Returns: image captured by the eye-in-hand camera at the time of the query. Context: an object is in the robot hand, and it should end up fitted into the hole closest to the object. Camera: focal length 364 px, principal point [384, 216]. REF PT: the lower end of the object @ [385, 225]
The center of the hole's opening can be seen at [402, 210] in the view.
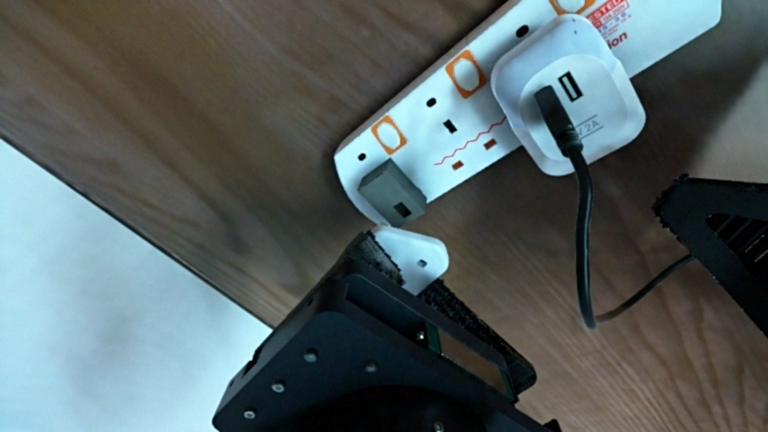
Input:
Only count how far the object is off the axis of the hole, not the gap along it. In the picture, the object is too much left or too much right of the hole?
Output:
Too much left

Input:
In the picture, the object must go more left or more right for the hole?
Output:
More right

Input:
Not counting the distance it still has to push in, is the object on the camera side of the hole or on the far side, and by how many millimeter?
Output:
On the far side, 4.9 mm.

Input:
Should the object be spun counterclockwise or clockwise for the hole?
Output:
Clockwise

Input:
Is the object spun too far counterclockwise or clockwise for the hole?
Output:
Counterclockwise
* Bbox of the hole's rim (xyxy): [392, 201, 412, 218]
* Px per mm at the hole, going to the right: 1.6
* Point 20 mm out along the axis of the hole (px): [398, 230]
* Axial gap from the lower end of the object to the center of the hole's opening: 11.9 mm
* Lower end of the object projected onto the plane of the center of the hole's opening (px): [388, 213]
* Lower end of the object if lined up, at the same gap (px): [400, 221]
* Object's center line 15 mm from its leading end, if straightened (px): [381, 241]
